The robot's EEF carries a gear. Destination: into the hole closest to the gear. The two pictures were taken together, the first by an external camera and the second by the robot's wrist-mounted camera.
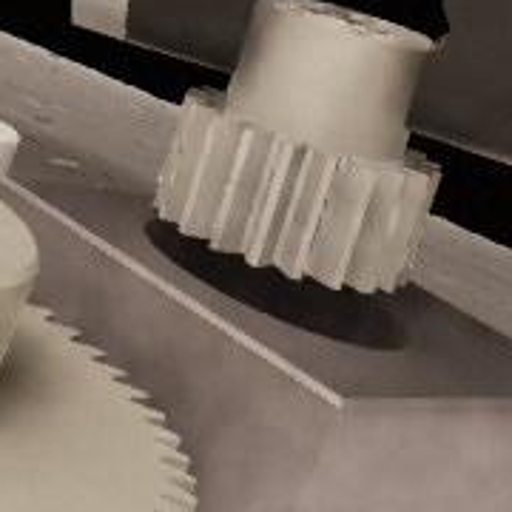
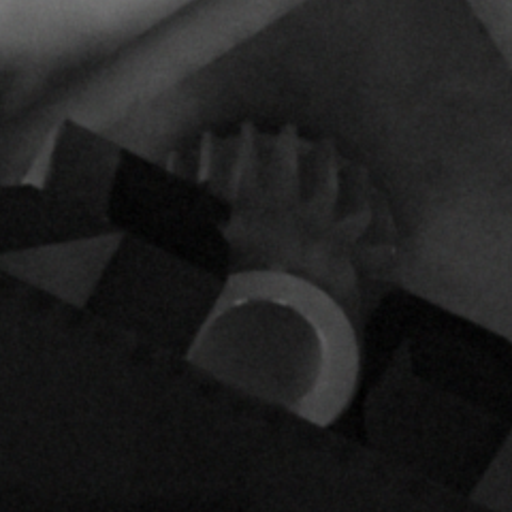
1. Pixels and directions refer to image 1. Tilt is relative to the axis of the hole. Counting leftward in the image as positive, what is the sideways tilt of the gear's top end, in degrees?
5°
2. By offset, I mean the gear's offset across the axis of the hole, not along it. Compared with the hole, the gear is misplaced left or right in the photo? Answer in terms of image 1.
Left
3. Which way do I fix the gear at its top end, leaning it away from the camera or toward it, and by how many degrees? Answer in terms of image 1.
Away from the camera, 2°
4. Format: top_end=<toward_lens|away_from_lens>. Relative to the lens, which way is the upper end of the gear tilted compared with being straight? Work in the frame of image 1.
top_end=toward_lens
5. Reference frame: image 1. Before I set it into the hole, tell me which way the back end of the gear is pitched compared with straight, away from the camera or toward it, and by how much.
Toward the camera by 2°
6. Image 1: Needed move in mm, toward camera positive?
3 mm
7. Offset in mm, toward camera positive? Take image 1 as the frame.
-3 mm
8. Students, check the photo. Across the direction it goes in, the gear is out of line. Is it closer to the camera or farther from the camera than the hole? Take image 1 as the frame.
Farther
